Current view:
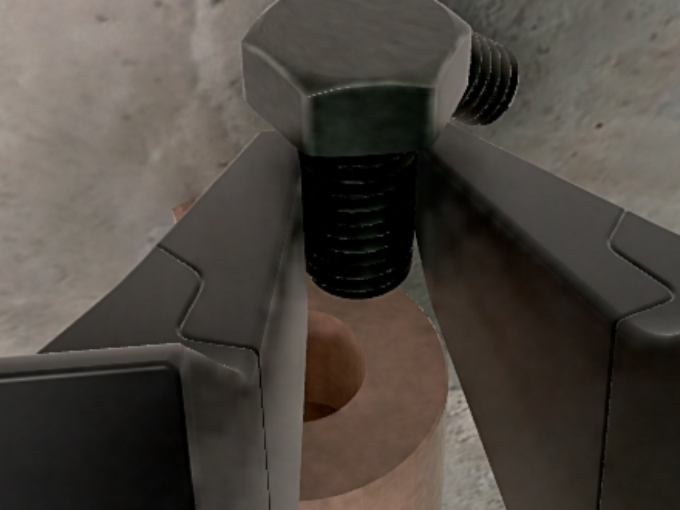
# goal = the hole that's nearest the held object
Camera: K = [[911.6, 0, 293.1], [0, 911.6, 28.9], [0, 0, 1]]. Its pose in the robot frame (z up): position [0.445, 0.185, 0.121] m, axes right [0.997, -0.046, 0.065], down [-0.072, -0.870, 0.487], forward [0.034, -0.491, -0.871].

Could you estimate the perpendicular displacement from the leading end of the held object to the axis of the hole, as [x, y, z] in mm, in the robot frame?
[-8.3, 0.0, -4.6]
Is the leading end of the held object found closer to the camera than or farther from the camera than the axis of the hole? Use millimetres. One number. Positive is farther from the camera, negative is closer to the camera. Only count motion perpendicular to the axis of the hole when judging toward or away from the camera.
-4.1
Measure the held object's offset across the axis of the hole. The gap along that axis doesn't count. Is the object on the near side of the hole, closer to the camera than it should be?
Yes
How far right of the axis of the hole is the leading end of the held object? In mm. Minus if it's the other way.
8.6
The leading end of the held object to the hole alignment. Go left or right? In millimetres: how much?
8.6 mm left
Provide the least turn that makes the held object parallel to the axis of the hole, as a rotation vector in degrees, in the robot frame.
[-1, 0, 1]
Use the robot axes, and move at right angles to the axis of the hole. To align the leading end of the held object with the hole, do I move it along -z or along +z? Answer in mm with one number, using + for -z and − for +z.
4.6
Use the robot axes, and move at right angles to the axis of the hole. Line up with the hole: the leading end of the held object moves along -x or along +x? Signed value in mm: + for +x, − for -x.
-8.3
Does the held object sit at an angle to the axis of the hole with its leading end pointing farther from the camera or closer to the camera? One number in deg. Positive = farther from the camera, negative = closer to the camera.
1
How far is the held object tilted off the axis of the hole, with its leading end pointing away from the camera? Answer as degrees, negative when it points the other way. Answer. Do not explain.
1
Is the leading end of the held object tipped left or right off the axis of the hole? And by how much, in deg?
1° left
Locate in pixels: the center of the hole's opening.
[296, 362]
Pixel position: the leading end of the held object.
[358, 263]
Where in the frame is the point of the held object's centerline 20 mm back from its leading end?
[358, 132]
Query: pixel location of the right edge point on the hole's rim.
[366, 360]
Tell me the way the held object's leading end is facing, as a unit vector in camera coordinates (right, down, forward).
[0.03, 0.86, 0.50]
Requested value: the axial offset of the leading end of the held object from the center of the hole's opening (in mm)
22.0
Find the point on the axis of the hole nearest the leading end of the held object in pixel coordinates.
[288, 242]
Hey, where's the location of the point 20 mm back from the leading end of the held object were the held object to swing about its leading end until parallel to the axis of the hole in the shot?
[356, 130]
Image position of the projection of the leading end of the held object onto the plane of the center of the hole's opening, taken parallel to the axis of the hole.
[360, 384]
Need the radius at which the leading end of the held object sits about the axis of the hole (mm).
9.5
